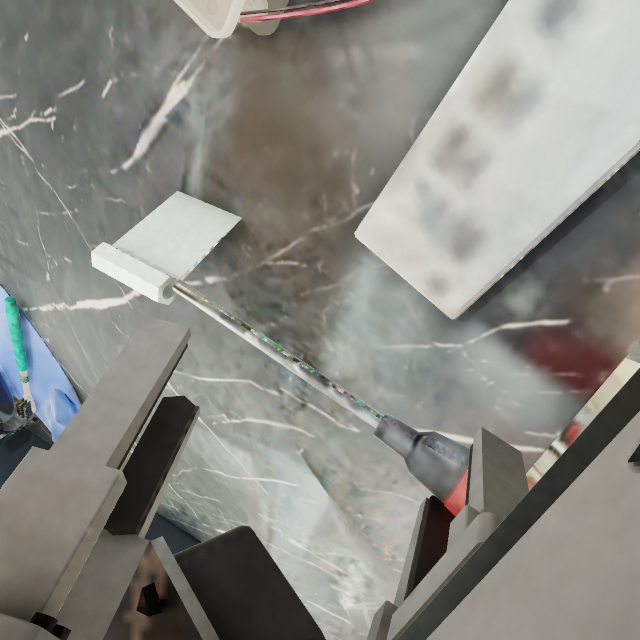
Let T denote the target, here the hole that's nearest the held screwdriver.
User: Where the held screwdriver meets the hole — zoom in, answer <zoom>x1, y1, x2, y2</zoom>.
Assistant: <zoom>130, 210, 230, 310</zoom>
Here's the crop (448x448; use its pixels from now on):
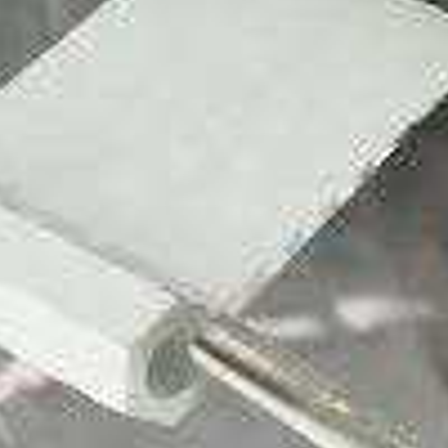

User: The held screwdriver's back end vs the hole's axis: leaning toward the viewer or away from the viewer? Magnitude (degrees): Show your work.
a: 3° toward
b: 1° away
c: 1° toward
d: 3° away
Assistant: Leading end at (209, 334)
10 mm back along its center line: (287, 389)
If it were straight, that would be at (290, 377)
The difference has a component of 4.2 px away from the viewer
At about 7.05 px/mm, that's 4.2 / 7.05 = 0.6 mm
Its back end leans asin(0.6 / 10) = 3° that way, so its leading end points toward the viewer
Final answer: d

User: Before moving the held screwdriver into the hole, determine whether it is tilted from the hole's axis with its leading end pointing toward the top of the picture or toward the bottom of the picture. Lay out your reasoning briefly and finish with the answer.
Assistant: Leading end at (209, 334)
10 mm back along its center line: (287, 389)
If it were straight, that would be at (290, 377)
The difference has a component of 12.0 px toward the bottom of the picture
At about 11.4 px/mm, that's 12.0 / 11.4 = 1.1 mm
Its back end leans asin(1.1 / 10) = 6° that way, so its leading end points toward the top of the picture
Final answer: Up
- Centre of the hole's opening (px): (175, 363)
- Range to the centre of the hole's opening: 20.1 cm
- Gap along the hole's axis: 2.0 mm
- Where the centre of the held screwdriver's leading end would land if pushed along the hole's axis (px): (193, 326)
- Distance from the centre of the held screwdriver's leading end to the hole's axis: 3.8 mm
